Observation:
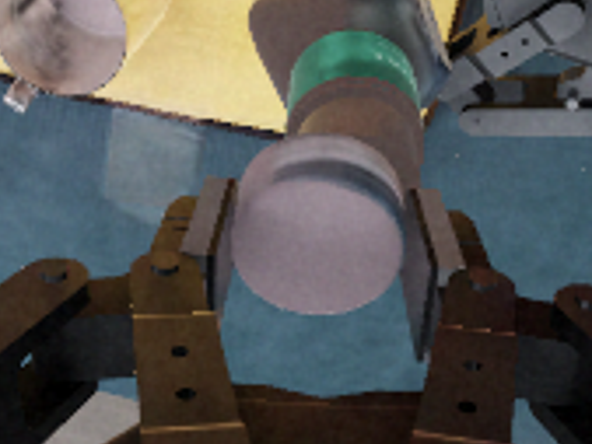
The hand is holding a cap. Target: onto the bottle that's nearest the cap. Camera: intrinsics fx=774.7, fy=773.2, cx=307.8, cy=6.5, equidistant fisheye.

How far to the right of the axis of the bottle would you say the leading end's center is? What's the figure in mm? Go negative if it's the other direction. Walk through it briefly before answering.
Leading end at (319, 202), bottle at (356, 190)
Gap along the axis ≈ 3.3 mm
Pushed straight on, it lands at (320, 194)
Its miss has a component of 36.6 px left
Scale that way ≈ 4.14 px/mm
Offset = 36.6 / 4.14 = 8.8 mm
So: -8.8
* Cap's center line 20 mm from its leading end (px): (318, 253)
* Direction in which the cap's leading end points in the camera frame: [0.03, -0.34, 0.94]
